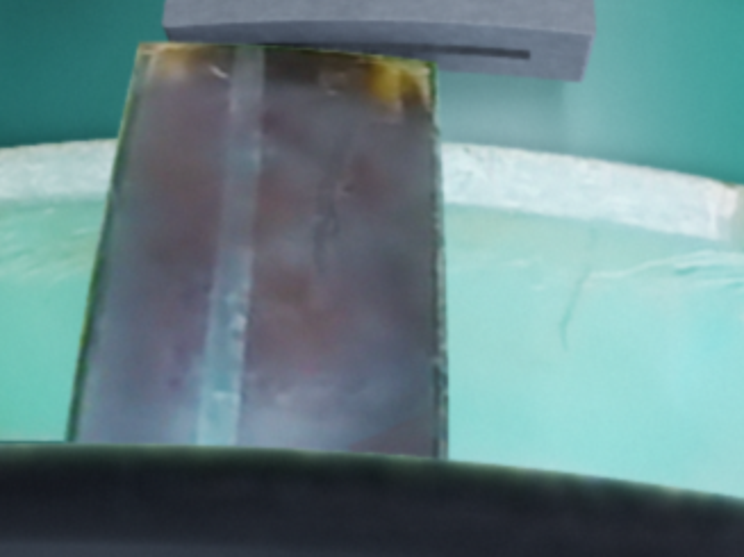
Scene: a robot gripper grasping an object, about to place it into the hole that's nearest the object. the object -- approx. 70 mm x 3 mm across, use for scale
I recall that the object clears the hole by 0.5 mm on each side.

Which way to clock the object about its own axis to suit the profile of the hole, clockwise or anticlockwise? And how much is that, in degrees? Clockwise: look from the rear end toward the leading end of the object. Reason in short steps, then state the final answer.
Across its leading end, its midline runs from (139, 45) to (436, 66)
Matched to the hole, that would run from (143, 62) to (438, 49)
So it's rolled about 10° clockwise
Final answer: 10° anticlockwise

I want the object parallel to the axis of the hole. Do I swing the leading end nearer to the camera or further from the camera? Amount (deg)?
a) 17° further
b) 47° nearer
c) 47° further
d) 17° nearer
d

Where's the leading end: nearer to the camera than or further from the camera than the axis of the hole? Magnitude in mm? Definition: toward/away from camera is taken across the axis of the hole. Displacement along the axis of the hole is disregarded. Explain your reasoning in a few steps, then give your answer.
Leading end at (288, 51), hole at (377, 46)
Gap along the axis ≈ 0.7 mm
Pushed straight in, it lands at (288, 48)
Its miss has a component of 6.9 px further from the camera
Scale that way ≈ 2.2 px/mm
Offset = 6.9 / 2.2 = 3.1 mm
Final answer: 3.1 mm further

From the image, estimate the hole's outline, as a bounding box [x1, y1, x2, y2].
[225, 45, 531, 59]

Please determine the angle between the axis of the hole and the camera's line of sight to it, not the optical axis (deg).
55

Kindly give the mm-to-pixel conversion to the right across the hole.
4.3

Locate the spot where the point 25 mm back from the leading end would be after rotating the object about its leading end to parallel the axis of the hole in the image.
(282, 134)

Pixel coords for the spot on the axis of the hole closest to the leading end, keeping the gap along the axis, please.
(377, 49)
